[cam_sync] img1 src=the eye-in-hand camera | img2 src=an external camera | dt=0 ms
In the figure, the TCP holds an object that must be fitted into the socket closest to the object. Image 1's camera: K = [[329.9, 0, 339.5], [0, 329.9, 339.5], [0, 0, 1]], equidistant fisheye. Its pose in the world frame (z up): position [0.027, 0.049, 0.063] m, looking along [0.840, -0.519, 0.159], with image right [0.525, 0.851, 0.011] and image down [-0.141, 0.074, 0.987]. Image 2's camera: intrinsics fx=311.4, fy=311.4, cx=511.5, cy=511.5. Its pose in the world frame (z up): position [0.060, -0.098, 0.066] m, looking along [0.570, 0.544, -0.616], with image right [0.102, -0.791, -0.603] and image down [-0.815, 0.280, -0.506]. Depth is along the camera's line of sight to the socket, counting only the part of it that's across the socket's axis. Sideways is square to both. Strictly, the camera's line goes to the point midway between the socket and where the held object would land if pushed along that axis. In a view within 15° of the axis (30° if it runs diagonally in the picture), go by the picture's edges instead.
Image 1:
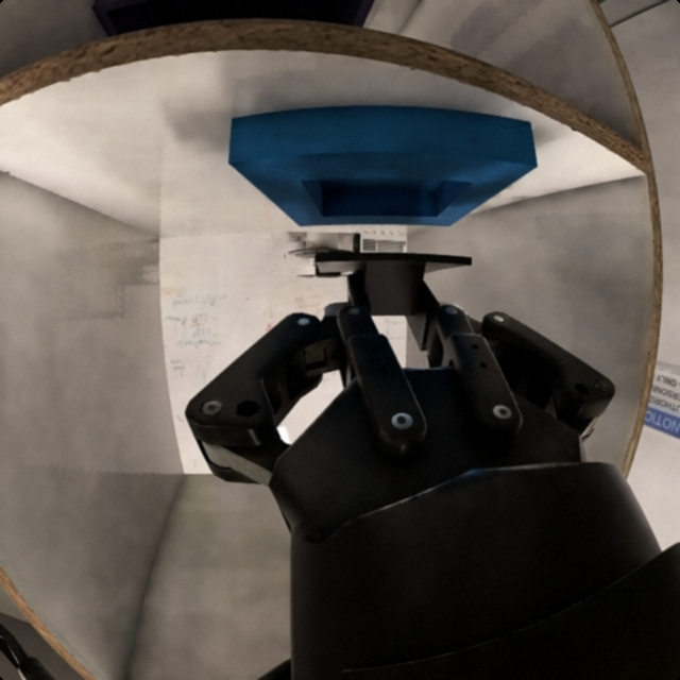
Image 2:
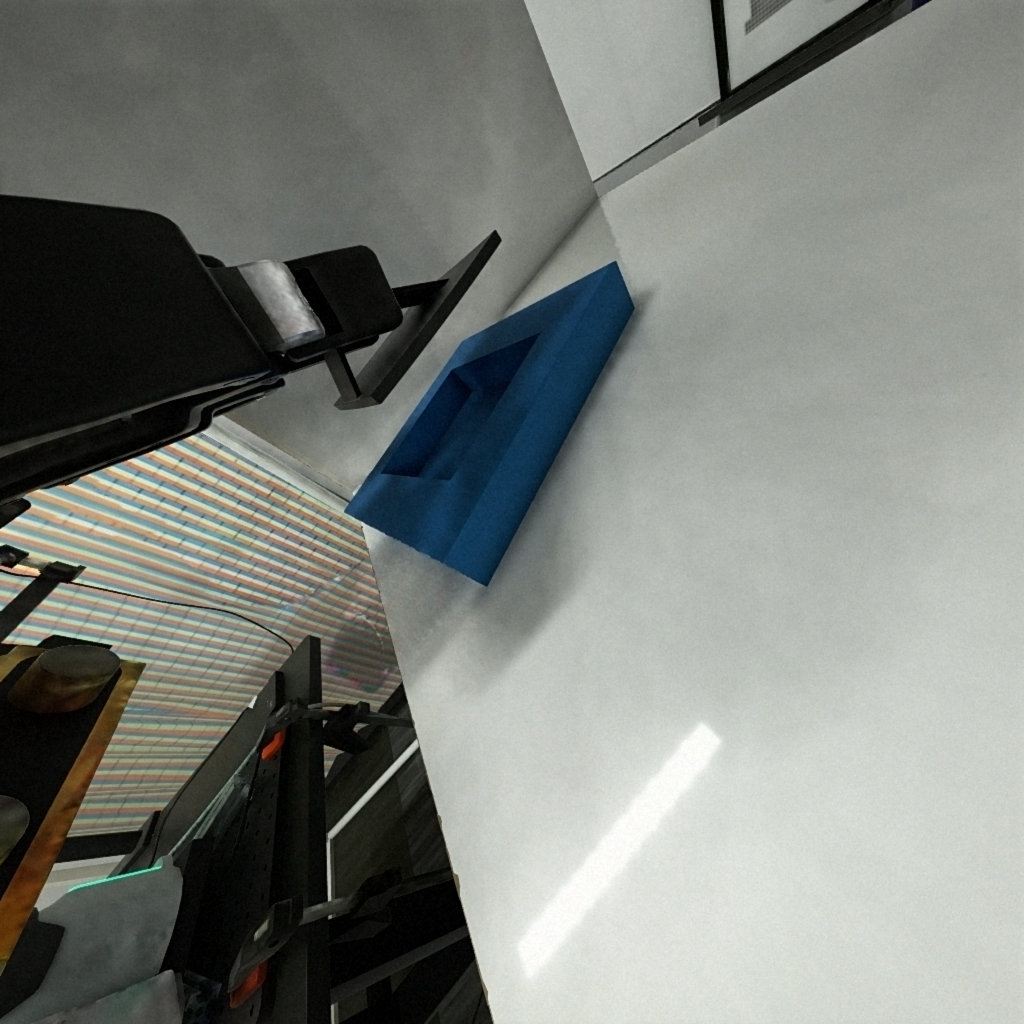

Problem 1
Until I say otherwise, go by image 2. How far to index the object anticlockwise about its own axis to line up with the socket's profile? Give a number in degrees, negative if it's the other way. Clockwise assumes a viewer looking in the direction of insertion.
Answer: 6
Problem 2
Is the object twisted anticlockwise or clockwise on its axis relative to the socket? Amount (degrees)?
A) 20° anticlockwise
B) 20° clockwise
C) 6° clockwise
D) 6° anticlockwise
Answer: C
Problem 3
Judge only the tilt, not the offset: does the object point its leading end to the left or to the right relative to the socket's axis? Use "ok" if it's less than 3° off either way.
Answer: ok
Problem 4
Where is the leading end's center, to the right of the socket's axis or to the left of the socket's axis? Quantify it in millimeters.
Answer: 8.2 mm right
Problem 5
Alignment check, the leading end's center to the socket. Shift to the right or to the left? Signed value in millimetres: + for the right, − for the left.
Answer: -8.2
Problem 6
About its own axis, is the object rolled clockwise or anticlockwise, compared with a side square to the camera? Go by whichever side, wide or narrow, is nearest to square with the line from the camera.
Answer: anticlockwise
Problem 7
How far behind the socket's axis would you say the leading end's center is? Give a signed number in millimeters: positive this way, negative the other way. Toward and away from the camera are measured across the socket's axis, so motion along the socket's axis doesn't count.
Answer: 4.4
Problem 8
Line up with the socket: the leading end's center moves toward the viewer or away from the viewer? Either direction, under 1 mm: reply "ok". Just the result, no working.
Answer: toward
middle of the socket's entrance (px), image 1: (383, 200)
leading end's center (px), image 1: (383, 259)
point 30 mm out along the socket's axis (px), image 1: (384, 261)
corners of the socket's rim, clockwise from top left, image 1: (300, 180), (473, 182), (436, 217), (322, 216)
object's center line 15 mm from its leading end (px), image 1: (383, 289)
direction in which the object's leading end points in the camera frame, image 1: [-0.01, -0.99, -0.14]
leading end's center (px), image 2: (410, 341)
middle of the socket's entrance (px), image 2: (451, 411)
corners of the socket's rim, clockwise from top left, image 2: (451, 369), (541, 332), (450, 480), (380, 473)
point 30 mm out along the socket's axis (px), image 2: (393, 355)
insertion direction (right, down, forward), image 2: [0.60, 0.51, 0.62]
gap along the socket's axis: 28.2 mm
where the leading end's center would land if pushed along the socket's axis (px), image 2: (461, 395)
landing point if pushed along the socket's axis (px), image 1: (382, 205)
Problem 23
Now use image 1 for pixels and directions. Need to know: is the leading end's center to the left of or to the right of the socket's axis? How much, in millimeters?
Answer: 0.4 mm left
